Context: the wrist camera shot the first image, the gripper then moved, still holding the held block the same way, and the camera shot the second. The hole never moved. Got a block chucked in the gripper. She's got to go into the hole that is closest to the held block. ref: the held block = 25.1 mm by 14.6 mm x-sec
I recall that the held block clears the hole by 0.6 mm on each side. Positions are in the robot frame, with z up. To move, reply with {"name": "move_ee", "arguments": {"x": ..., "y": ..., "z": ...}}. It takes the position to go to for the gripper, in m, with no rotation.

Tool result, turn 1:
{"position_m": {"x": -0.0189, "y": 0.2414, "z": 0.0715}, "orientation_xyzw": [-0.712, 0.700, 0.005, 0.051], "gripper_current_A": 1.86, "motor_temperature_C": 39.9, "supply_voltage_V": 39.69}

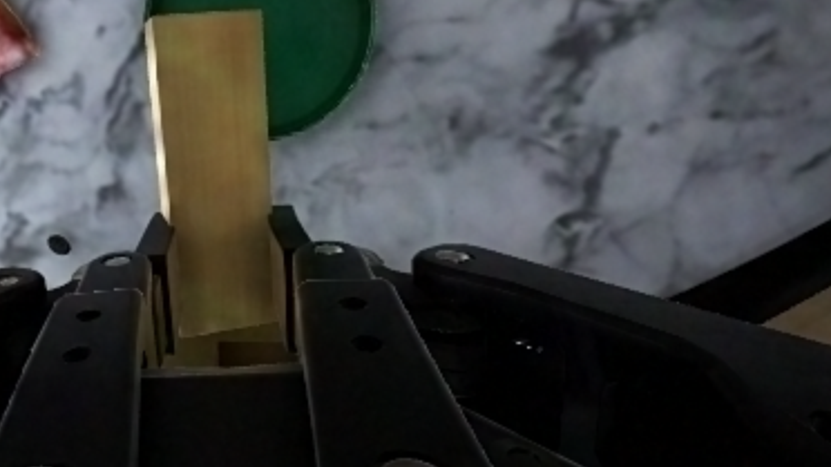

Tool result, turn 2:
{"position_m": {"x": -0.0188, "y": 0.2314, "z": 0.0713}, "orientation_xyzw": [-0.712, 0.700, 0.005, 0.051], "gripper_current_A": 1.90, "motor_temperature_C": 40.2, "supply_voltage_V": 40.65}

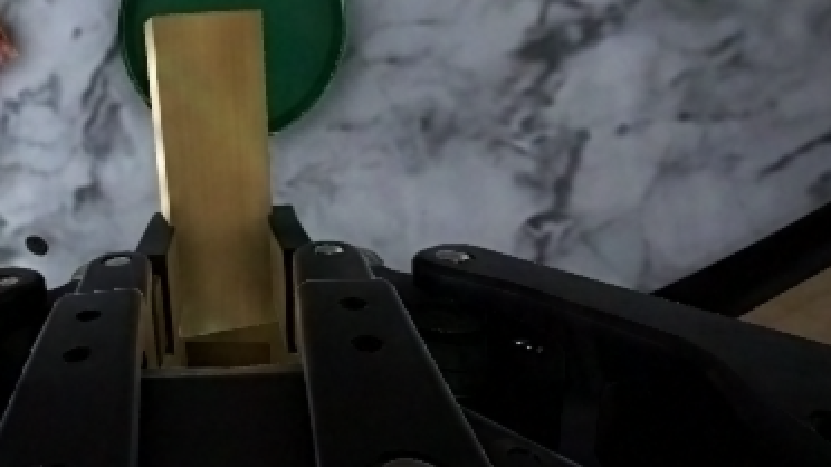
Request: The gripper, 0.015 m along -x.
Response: {"name": "move_ee", "arguments": {"x": -0.0338, "y": 0.2314, "z": 0.0713}}
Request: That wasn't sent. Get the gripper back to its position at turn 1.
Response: {"name": "move_ee", "arguments": {"x": -0.0189, "y": 0.2414, "z": 0.0715}}
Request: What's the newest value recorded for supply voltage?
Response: 40.65 V
